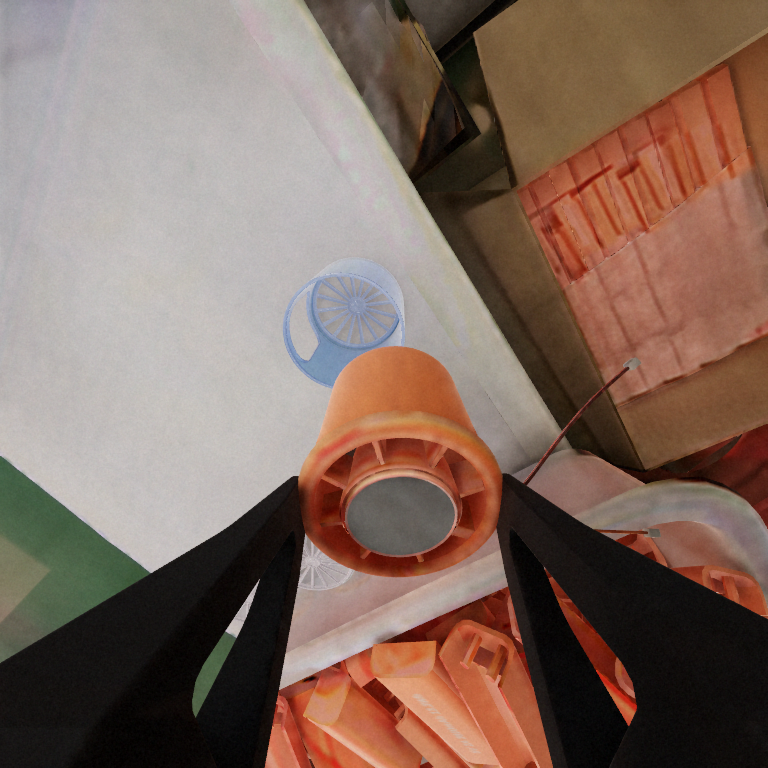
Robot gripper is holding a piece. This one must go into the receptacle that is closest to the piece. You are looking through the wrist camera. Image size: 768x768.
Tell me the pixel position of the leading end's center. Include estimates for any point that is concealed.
[394, 403]
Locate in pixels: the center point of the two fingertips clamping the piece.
[399, 492]
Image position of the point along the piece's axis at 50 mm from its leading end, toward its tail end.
[399, 494]
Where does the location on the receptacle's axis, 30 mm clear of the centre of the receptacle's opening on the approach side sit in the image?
[332, 360]
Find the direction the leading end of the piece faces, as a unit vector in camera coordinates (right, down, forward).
[-0.01, -0.47, 0.88]
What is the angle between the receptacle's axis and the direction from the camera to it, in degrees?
21 degrees
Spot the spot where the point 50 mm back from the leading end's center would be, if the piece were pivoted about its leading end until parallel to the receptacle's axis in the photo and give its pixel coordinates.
[389, 487]
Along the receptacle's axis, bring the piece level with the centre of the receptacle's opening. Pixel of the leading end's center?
[396, 368]
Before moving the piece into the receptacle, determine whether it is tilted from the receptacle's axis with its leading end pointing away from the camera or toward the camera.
toward
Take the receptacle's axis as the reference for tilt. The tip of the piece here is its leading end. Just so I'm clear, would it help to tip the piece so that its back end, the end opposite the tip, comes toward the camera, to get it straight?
Yes
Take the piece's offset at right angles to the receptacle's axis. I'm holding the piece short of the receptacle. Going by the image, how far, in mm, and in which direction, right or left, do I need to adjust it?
27.1 mm, left
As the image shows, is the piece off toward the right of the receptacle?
Yes
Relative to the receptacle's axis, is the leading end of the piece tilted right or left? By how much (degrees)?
left, 4 degrees
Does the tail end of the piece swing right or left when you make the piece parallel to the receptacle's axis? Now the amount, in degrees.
left, 4 degrees
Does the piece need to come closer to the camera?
Yes.
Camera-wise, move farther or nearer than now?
Nearer
